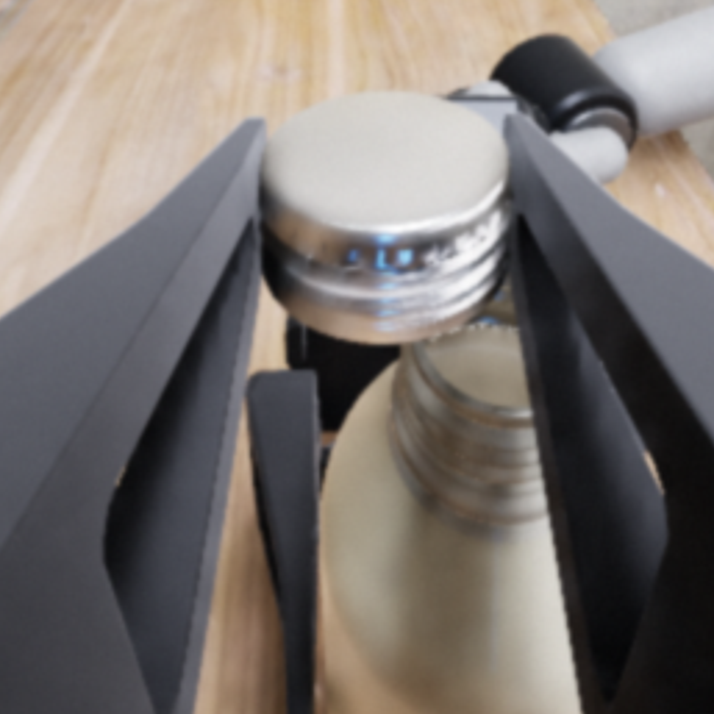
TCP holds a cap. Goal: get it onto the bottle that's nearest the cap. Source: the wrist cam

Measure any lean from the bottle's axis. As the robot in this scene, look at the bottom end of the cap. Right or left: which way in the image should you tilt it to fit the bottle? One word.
left
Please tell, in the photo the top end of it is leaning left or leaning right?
left
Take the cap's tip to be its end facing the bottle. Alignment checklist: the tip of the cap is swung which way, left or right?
right
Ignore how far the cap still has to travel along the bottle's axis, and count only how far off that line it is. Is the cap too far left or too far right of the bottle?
left
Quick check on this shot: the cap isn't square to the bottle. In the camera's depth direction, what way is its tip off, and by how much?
Toward the camera, 8°
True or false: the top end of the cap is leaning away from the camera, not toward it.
True
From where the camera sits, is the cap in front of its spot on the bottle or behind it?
in front
